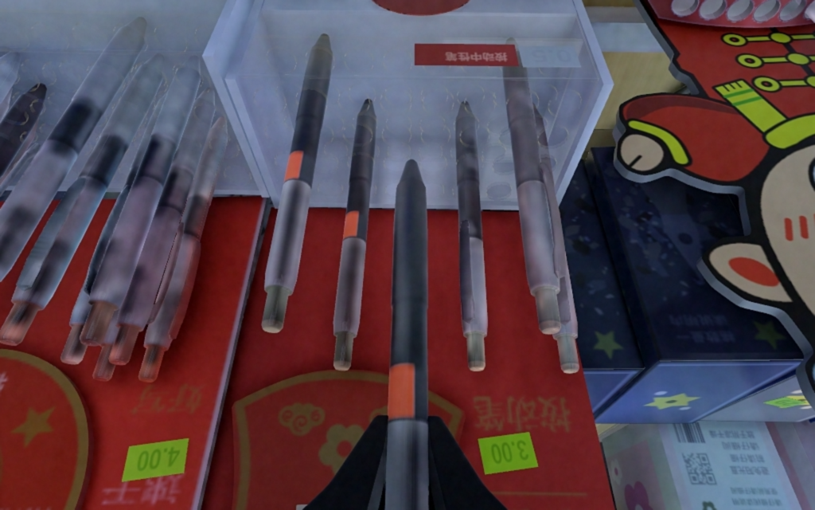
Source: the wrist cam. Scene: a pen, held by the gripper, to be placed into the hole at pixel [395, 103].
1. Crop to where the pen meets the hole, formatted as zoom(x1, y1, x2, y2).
zoom(280, 80, 520, 320)
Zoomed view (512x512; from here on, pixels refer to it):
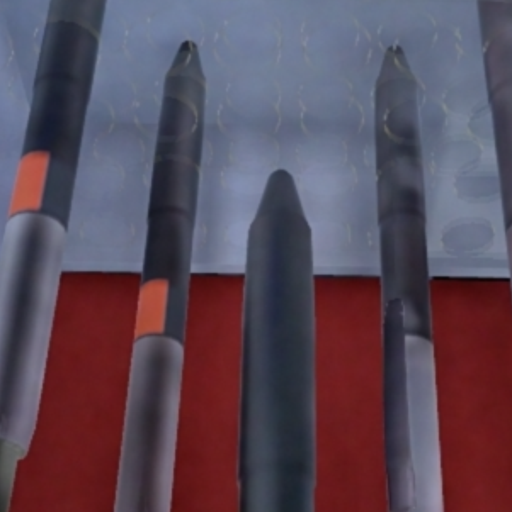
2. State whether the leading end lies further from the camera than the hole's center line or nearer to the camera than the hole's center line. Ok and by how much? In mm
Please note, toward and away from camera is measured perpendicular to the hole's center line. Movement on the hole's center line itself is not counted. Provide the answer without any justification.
nearer, 3 mm
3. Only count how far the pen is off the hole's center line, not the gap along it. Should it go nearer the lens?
No
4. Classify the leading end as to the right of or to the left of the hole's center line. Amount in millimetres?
right, 7 mm
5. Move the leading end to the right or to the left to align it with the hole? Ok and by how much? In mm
left, 7 mm
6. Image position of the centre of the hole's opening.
[247, 50]
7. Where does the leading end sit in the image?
[280, 174]
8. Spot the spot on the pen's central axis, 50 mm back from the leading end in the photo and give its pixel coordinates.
[277, 431]
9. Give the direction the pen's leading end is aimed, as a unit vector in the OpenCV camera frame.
[0.02, -0.83, 0.56]
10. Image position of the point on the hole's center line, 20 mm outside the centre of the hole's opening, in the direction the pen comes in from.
[244, 120]
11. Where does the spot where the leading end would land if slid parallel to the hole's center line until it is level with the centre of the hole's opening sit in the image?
[282, 37]
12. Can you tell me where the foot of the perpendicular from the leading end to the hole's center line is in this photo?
[241, 186]
